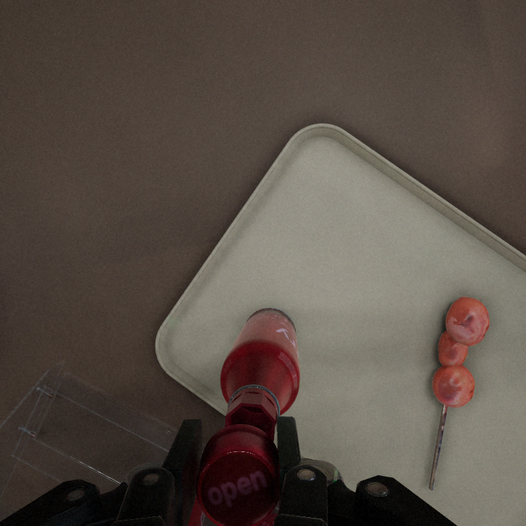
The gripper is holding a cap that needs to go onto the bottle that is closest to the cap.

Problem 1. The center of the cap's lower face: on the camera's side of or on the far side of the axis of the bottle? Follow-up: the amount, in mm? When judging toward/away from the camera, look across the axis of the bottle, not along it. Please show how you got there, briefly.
Leading end at [240, 463], bottle at [249, 428]
Gap along the axis ≈ 30.4 mm
Pushed straight on, it lands at [248, 425]
Its miss has a component of 2.0 px towards the camera
Scale that way ≈ 2.17 px/mm
Offset = 2.0 / 2.17 = 0.9 mm
So: 0.9 mm to the camera's side
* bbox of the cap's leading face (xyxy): [201, 424, 279, 503]
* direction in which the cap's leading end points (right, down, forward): [-0.01, 0.01, 1.00]
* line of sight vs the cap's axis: 27°
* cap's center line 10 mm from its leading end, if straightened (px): [237, 479]
